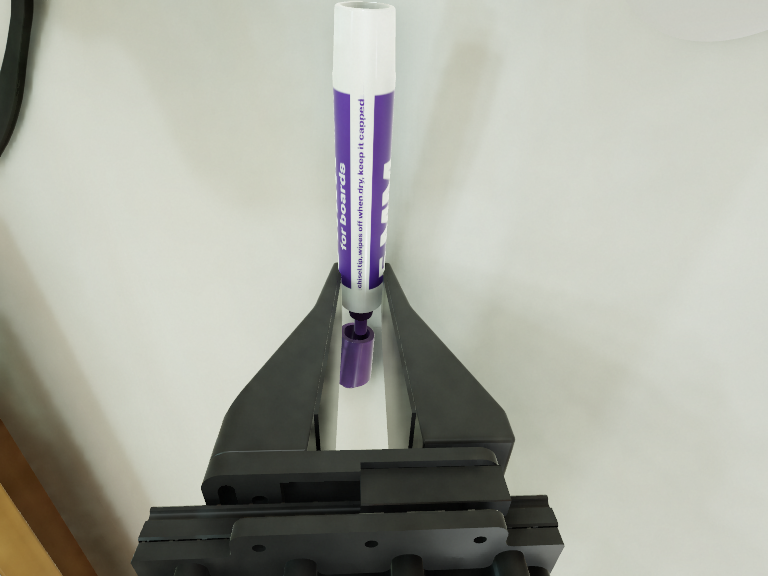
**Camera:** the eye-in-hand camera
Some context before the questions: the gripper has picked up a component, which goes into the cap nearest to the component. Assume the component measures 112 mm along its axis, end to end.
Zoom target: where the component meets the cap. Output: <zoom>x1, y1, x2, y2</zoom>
<zoom>290, 260, 420, 390</zoom>
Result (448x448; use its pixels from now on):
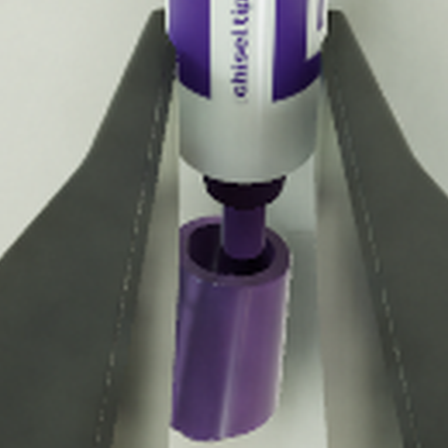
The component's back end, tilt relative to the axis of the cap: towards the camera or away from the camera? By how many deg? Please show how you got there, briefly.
Leading end at (243, 256)
30 mm back along its center line: (246, 56)
If it were straight, that would be at (279, 31)
The difference has a component of 23.8 px towards the camera
At about 4.33 px/mm, that's 23.8 / 4.33 = 5.5 mm
Its back end leans asin(5.5 / 30) = 11° that way, so its leading end points away from the camera
Answer: towards, 11°
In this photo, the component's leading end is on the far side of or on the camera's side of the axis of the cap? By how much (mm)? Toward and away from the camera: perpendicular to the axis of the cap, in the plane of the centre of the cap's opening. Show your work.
Leading end at (243, 256), cap at (230, 249)
Gap along the axis ≈ 4.5 mm
Pushed straight in, it lands at (238, 286)
Its miss has a component of 35.5 px towards the camera
Scale that way ≈ 4.89 px/mm
Offset = 35.5 / 4.89 = 7.3 mm
Answer: camera's side, 7.3 mm
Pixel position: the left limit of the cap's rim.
(185, 242)
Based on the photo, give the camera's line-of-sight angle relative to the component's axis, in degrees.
44°
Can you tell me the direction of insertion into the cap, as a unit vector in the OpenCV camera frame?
[-0.15, 0.86, 0.49]
